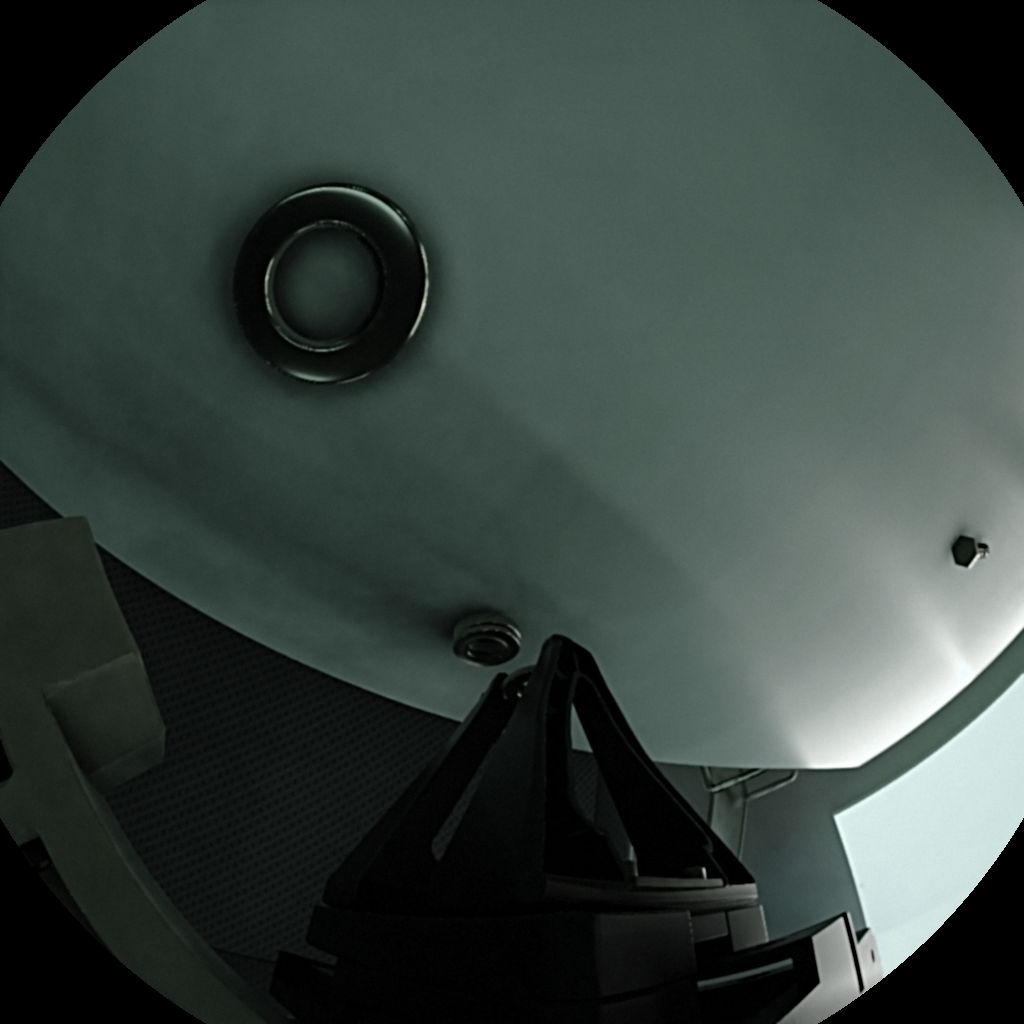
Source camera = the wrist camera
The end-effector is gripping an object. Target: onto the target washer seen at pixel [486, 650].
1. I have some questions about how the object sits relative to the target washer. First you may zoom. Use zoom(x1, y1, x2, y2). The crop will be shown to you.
zoom(430, 530, 680, 780)
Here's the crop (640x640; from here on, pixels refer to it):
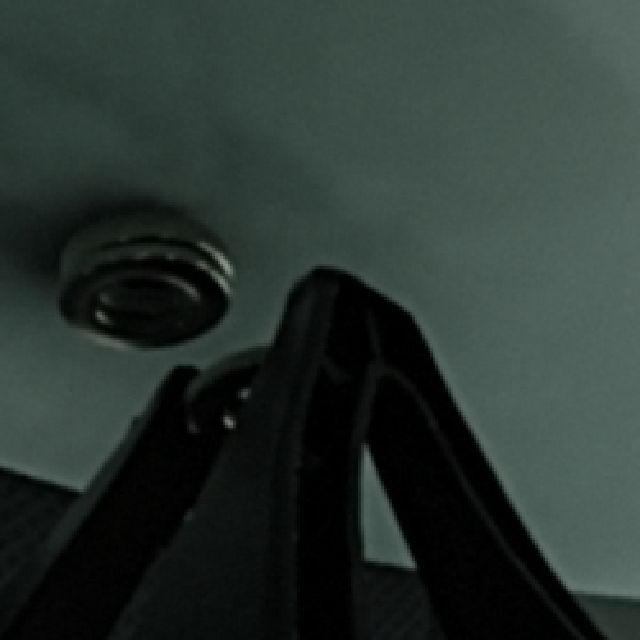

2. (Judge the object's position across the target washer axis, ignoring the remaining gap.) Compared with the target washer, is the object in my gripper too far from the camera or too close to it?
It's too close to the camera.

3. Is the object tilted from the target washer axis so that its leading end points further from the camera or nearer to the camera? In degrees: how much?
further, 3 degrees
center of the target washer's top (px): [145, 307]
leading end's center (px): [276, 393]
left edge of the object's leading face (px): [182, 403]
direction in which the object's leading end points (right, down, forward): [-0.09, -0.56, 0.82]
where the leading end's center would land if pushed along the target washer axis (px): [262, 292]
